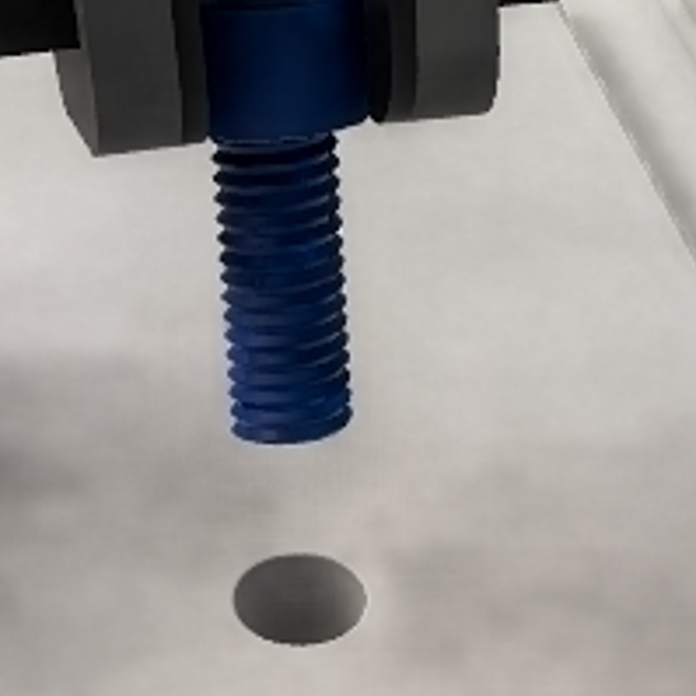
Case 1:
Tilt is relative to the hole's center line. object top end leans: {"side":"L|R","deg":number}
{"side":"L","deg":3}
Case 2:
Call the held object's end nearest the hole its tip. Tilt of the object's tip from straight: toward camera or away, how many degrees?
Toward, 20°
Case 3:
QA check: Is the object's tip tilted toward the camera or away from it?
The tip is tilted 20° toward the camera.
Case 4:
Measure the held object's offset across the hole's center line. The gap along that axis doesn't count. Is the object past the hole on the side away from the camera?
Yes
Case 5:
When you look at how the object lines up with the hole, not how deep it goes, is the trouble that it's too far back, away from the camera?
Yes
